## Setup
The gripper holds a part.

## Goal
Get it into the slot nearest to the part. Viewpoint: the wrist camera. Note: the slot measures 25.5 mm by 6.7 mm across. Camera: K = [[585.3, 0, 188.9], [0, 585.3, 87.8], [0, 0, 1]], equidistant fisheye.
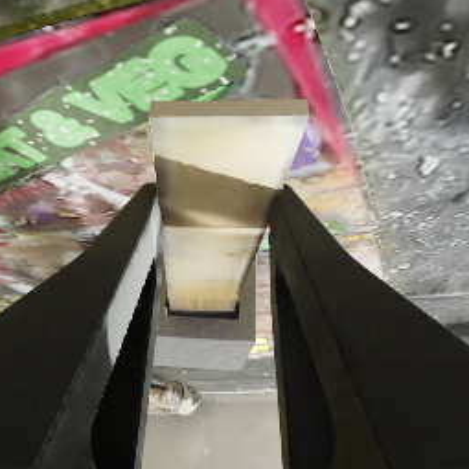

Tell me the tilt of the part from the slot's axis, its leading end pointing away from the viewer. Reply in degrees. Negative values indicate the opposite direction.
+6.1
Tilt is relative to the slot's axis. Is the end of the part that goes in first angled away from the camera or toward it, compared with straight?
away
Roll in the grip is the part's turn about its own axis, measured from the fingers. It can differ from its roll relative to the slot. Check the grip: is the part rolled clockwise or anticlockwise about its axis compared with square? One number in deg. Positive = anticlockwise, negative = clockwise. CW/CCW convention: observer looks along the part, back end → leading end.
+0.5
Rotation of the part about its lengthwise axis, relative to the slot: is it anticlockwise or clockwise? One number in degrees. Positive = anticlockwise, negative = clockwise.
+2.5
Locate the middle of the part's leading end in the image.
(201, 306)
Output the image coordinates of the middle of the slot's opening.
(202, 308)
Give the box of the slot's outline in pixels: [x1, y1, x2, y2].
[164, 297, 239, 319]
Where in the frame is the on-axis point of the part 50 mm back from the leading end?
(206, 267)
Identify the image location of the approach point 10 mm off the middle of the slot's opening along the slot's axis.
(203, 299)
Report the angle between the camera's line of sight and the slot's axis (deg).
18.0°
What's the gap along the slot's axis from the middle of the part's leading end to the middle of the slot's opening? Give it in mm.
2.5 mm
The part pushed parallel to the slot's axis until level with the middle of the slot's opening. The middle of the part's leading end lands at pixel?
(201, 308)
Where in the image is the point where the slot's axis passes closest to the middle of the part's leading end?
(202, 306)
